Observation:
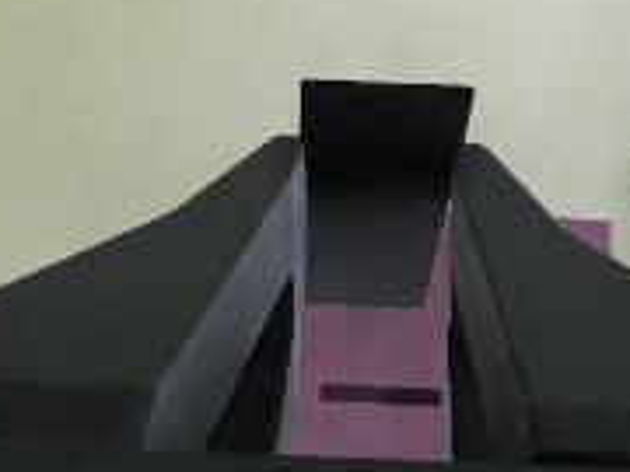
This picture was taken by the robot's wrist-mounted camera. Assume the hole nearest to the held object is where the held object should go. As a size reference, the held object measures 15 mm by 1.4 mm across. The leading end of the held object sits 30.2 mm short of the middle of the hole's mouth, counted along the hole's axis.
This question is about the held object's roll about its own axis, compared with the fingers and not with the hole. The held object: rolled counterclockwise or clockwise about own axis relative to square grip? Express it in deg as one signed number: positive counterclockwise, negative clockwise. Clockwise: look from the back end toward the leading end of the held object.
1

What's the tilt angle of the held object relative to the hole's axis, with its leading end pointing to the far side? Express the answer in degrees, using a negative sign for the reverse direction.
8

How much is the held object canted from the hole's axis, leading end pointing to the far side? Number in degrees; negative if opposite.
8

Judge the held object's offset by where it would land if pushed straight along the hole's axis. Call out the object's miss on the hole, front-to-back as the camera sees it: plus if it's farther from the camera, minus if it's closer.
-1.8 mm

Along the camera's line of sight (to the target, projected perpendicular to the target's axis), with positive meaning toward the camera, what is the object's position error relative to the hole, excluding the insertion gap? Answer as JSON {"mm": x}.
{"mm": 1.8}

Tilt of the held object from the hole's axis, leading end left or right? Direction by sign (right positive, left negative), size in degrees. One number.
-1
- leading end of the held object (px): (361, 302)
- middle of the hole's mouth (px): (380, 395)
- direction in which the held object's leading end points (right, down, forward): [-0.06, 0.30, 0.95]
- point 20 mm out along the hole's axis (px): (388, 329)
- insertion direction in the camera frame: [-0.06, 0.43, 0.90]
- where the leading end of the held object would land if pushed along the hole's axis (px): (352, 405)
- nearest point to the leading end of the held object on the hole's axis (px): (393, 291)
